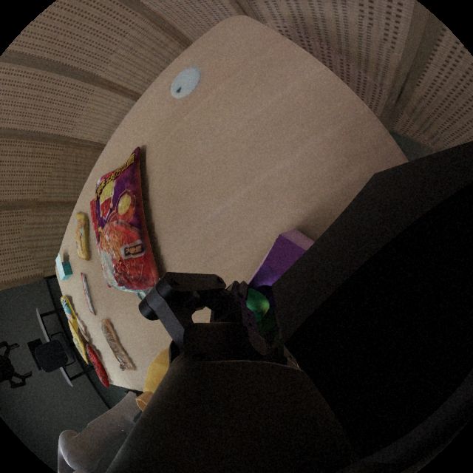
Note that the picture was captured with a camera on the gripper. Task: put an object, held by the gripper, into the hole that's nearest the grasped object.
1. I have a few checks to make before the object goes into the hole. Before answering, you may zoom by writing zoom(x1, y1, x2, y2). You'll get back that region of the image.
zoom(210, 230, 310, 330)
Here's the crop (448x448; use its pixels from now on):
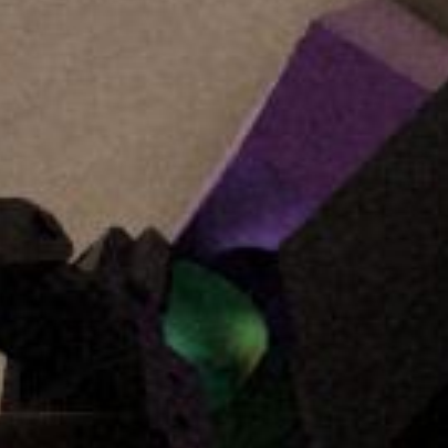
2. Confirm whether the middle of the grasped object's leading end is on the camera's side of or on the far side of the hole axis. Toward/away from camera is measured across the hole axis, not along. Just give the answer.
far side
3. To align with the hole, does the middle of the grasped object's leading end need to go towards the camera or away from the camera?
towards
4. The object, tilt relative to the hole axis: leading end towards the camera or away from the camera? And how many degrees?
0°
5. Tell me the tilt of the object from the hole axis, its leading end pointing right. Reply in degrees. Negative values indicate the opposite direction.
+3
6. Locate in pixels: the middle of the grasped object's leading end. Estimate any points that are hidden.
(202, 308)
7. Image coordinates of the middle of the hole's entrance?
(279, 302)
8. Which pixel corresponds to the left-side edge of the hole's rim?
(206, 265)
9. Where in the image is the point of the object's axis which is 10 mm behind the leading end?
(179, 343)
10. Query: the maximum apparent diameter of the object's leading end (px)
147
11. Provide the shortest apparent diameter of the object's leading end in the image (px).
73
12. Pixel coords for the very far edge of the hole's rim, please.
(258, 337)
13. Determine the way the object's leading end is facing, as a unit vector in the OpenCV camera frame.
[0.52, -0.55, 0.65]
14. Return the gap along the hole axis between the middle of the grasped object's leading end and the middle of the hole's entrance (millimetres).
4.8
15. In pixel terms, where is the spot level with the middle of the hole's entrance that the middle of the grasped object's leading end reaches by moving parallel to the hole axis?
(212, 292)
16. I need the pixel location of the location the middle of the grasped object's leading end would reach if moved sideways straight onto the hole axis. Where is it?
(271, 320)
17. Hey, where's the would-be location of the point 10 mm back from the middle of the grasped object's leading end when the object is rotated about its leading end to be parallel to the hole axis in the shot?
(182, 345)
